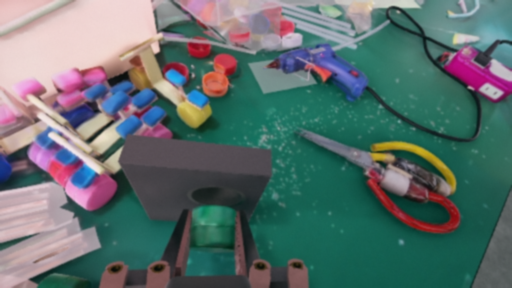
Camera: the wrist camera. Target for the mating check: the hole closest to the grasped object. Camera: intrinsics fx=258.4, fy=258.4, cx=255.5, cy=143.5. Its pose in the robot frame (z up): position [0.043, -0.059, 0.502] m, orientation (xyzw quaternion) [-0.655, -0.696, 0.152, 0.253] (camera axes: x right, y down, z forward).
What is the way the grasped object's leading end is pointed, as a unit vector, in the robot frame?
[-1.00, 0.00, 0.08]

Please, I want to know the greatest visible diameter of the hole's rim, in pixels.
51

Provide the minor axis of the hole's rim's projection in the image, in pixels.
19

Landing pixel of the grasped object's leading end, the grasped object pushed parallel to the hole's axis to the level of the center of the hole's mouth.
x=216, y=197

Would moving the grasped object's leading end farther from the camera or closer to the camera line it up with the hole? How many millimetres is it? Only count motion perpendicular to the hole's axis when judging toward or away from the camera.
0.0 mm

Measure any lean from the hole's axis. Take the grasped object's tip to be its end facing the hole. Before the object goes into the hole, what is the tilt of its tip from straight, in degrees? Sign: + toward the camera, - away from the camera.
+4°

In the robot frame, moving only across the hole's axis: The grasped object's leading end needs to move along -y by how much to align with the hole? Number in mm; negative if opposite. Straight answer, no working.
-0.4

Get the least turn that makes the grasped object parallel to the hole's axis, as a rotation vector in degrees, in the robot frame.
[0, -4, 0]

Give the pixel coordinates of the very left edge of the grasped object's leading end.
x=192, y=209

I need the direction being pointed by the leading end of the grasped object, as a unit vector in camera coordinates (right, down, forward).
[0.02, -0.87, 0.49]

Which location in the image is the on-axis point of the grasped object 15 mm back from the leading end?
x=212, y=232

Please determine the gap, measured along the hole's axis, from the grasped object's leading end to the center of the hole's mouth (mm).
9.9

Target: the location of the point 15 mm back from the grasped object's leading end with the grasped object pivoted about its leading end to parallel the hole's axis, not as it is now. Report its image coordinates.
x=212, y=231

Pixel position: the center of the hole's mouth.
x=216, y=197

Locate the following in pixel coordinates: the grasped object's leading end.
x=215, y=210
